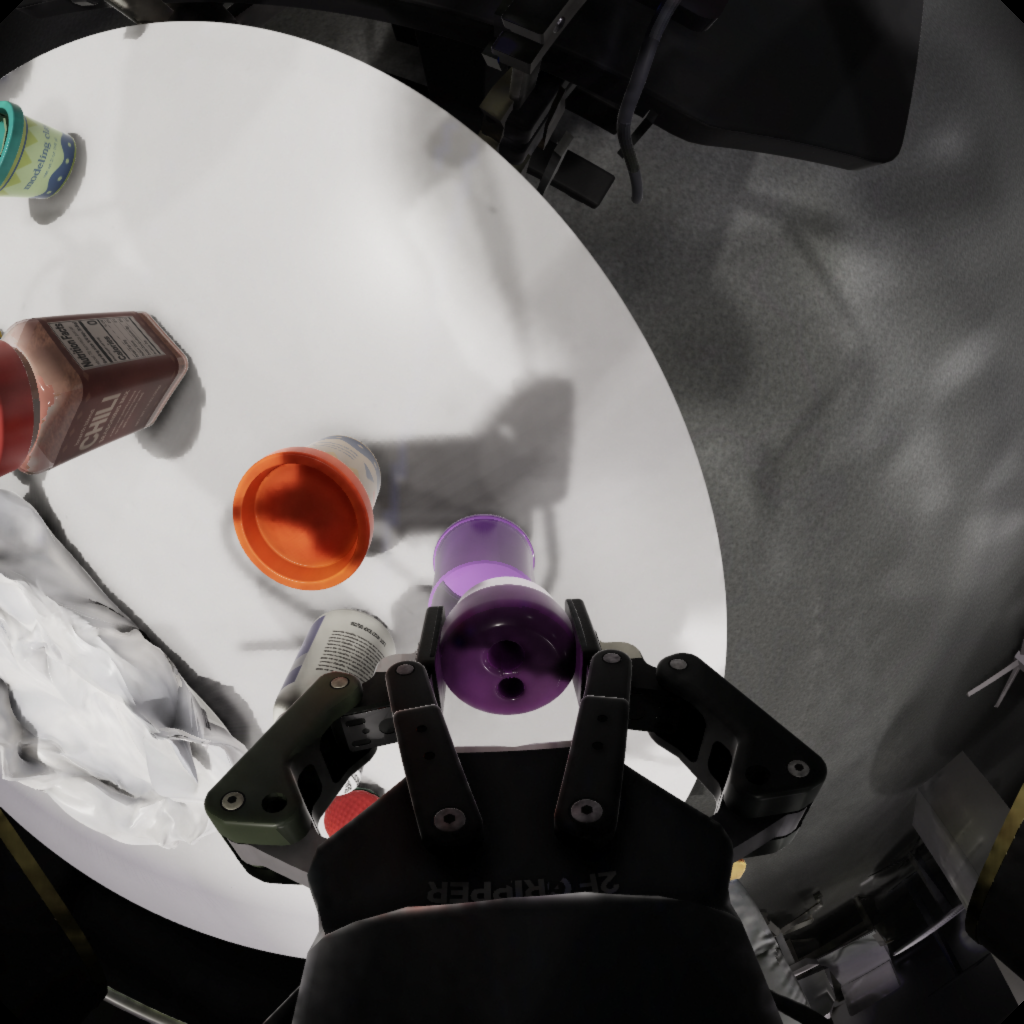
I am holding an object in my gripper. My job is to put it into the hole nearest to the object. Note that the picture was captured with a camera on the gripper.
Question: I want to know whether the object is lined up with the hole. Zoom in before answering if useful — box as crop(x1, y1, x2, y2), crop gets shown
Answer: crop(330, 470, 610, 750)
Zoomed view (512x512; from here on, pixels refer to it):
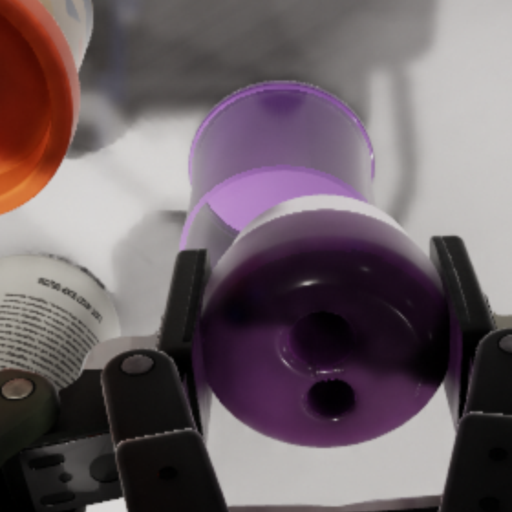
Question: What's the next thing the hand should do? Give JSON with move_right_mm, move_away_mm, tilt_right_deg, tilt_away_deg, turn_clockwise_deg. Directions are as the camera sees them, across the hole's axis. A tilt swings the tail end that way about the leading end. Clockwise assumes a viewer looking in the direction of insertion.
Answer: {"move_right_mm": -7.7, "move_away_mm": -0.4, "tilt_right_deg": 1, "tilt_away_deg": 4, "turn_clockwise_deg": 0}
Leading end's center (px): [322, 284]
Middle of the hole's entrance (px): [283, 257]
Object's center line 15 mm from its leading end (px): [324, 325]
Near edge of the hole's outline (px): [277, 170]
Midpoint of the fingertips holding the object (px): [321, 278]
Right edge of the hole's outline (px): [381, 251]
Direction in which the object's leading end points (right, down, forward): [-0.04, -0.30, 0.95]
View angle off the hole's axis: 33°
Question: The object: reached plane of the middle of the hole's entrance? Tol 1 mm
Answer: No
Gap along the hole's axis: 10.1 mm
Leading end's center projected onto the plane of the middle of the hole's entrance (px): [320, 257]
